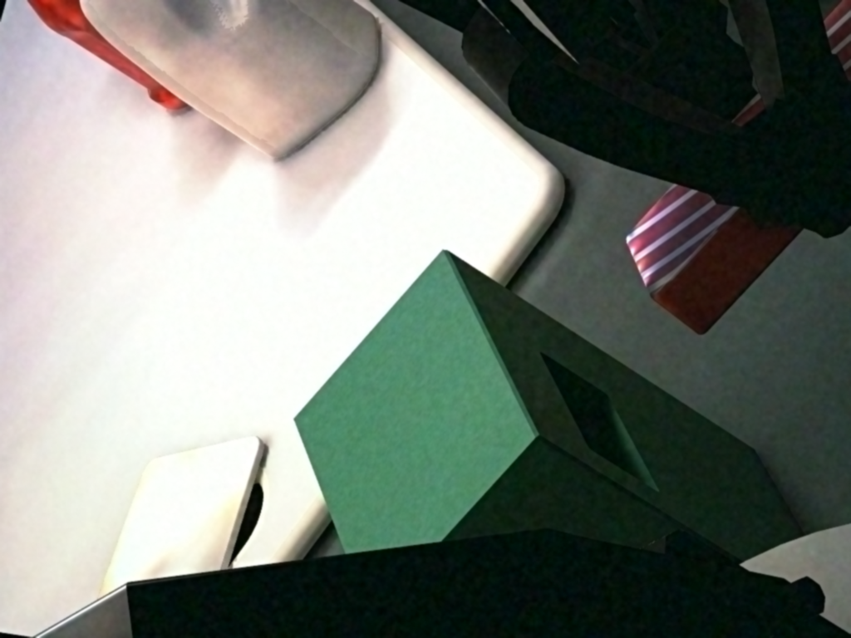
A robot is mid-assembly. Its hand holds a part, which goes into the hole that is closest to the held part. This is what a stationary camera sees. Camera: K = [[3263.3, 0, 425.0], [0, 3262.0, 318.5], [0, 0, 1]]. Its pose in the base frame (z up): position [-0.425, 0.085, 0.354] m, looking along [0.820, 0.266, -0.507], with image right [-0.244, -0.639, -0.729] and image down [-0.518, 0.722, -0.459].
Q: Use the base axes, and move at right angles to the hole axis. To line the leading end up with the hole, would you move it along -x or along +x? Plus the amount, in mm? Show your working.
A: Move right ≈ 7.0 mm, along [-0.57, 0.00, -0.82]
Move to the far side ≈ -8.4 mm, along [0.82, 0.00, -0.57]
x: 7.0 × -0.57 + -8.4 × 0.82 = -10.9 mm
Final answer: -x, 10.9 mm
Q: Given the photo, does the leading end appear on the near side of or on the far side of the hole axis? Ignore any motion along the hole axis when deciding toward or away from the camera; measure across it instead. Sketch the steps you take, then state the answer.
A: Leading end at [661, 287], hole at [598, 420]
Gap along the axis ≈ 21.7 mm
Pushed straight in, it lands at [575, 382]
Its miss has a component of 12.8 px to the far side
Scale that way ≈ 1.53 px/mm
Offset = 12.8 / 1.53 = 8.4 mm
Final answer: far side
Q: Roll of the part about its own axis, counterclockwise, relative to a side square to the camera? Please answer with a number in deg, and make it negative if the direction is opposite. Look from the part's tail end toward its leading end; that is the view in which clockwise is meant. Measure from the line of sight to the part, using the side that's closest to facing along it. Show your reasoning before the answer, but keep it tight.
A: Across its leading end, its midline runs from [636, 268] to [686, 306]
Square to the camera, that would run from [636, 264] to [687, 311]
So it's rolled about 25° counterclockwise
Final answer: 25
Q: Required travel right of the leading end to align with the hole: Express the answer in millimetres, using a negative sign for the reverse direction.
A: 7.0
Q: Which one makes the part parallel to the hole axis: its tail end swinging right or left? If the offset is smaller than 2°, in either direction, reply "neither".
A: neither
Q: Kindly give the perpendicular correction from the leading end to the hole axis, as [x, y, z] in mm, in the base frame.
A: [-10.9, 0.0, -1.0]
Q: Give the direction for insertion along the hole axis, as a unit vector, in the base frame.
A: [0.00, 1.00, 0.00]
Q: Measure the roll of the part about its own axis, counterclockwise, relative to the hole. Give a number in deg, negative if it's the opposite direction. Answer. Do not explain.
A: -9
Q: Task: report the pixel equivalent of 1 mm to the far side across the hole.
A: 1.6
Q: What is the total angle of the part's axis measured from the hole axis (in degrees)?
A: 1°
